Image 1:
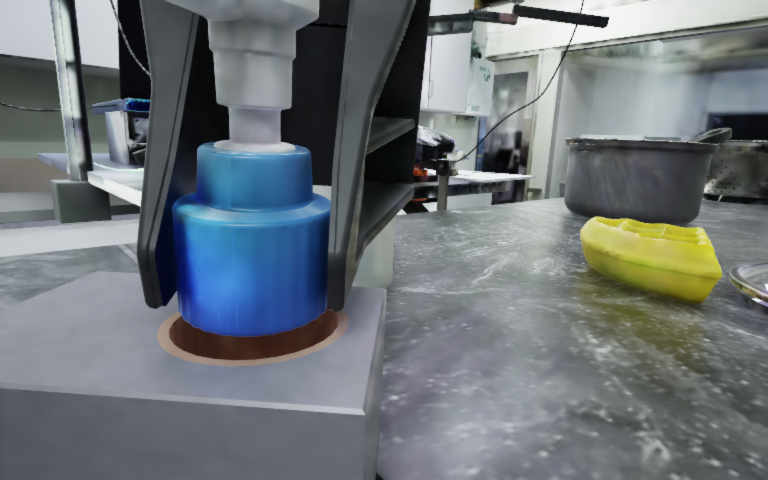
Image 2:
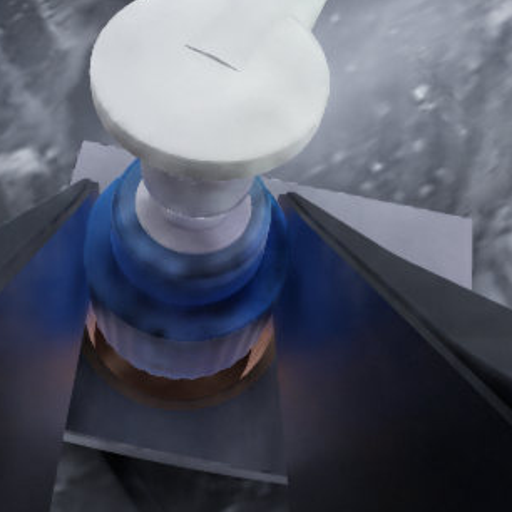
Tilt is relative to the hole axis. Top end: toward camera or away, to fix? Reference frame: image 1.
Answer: away
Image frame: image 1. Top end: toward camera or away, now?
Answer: toward
